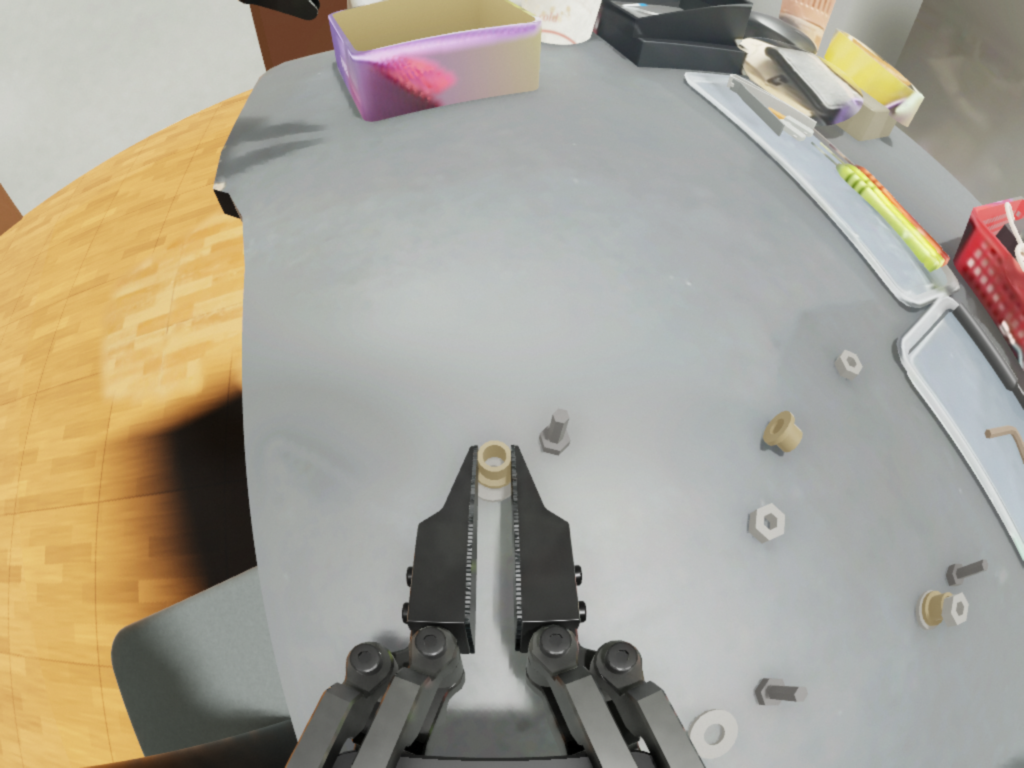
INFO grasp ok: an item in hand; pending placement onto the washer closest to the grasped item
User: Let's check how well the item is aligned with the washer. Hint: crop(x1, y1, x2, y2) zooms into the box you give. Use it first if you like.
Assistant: crop(420, 420, 530, 530)
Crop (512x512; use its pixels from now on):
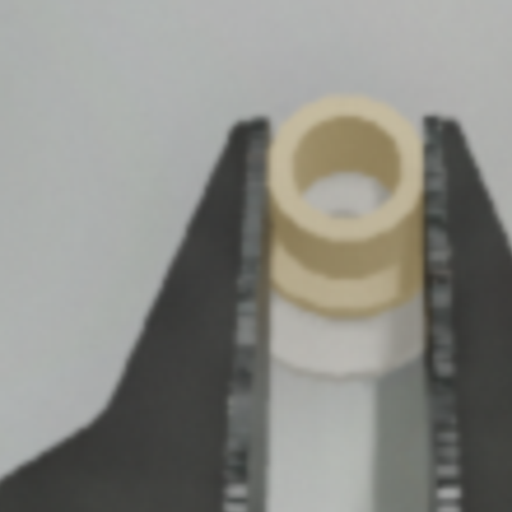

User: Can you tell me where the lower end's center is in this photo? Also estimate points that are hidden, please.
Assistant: (347, 220)

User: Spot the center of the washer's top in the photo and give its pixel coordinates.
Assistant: (339, 259)

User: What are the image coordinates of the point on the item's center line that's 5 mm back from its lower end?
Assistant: (347, 191)

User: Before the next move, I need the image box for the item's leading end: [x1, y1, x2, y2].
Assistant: [243, 125, 452, 318]

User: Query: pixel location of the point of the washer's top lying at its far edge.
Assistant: (338, 147)

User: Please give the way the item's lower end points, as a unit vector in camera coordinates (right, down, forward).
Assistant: [-0.03, 0.53, 0.85]

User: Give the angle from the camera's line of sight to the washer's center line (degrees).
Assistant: 19 degrees

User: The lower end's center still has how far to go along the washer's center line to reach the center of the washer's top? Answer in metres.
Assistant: 0.0014 m

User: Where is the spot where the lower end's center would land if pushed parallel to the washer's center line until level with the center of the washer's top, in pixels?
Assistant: (347, 227)

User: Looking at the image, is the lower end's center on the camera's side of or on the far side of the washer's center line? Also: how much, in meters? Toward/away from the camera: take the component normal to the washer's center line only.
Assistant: far side, 0.0022 m

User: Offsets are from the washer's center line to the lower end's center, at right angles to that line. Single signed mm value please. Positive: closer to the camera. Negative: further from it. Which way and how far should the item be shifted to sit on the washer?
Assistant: 2.2

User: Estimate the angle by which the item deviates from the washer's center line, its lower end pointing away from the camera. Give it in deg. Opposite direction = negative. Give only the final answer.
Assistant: -2
